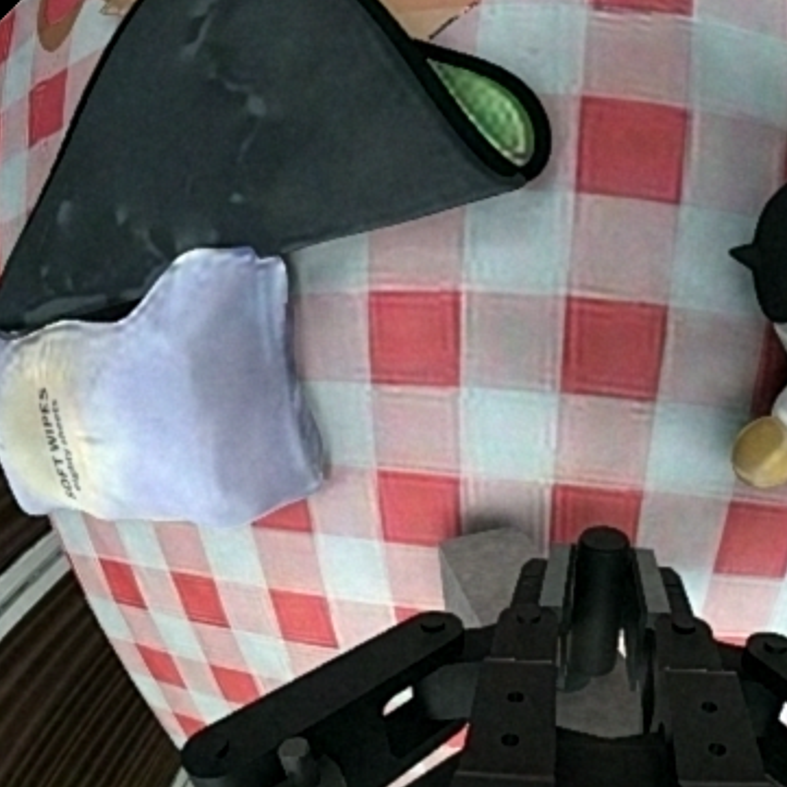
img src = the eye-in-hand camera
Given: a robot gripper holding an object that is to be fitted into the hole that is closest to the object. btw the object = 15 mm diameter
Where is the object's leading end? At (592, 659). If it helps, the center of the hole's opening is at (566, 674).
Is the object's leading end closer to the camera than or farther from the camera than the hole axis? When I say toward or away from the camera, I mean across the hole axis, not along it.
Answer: closer
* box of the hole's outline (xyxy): [541, 657, 591, 692]
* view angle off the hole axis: 44 degrees
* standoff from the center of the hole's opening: 11.2 mm
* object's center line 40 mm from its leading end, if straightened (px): (602, 547)
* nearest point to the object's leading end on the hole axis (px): (568, 649)
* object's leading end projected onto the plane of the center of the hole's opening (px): (589, 684)
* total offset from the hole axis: 8.5 mm
